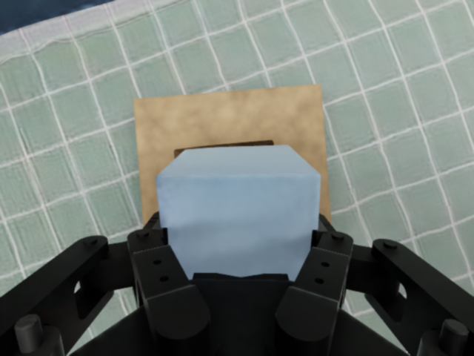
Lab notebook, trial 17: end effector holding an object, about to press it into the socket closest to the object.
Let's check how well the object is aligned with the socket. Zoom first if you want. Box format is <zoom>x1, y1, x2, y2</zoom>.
<zoom>120, 90, 320, 290</zoom>
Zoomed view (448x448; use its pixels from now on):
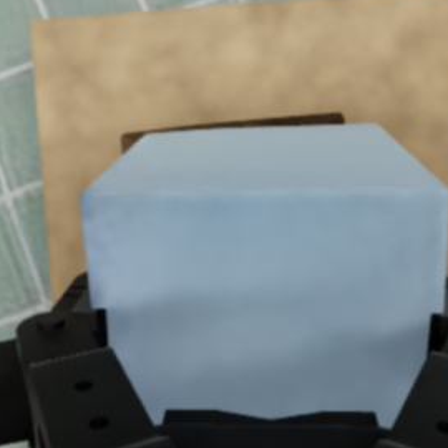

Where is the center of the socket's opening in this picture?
x=241, y=237

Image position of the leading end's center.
x=264, y=241

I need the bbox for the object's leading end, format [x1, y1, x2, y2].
[143, 122, 377, 347]

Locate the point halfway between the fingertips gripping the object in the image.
x=266, y=289

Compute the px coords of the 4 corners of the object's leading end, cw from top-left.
x=143, y=129, x=377, y=122, x=373, y=341, x=161, y=347

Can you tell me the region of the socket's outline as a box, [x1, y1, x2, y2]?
[120, 112, 362, 360]

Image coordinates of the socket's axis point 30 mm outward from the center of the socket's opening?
x=237, y=244

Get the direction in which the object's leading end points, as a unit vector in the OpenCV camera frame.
[0.00, -0.27, 0.96]

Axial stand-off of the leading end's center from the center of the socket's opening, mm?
Can't tell exactly when looking along the axis: probably 0 to 19 mm. A look from the side would settle it.

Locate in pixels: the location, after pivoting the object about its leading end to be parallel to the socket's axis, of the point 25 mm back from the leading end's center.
x=263, y=248

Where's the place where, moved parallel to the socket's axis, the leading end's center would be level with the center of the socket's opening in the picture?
x=264, y=238

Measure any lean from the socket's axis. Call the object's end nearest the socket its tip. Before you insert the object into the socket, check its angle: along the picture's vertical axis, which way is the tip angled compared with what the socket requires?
Up

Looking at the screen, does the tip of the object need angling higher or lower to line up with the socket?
Lower

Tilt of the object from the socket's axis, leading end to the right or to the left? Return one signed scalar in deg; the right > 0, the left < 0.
-1

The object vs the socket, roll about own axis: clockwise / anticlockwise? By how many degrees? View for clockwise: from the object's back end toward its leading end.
3° clockwise

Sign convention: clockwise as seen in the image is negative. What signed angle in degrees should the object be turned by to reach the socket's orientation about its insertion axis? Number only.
3

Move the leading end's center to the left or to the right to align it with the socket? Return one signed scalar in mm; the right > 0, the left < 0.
-7.5

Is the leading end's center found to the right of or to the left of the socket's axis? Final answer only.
Right
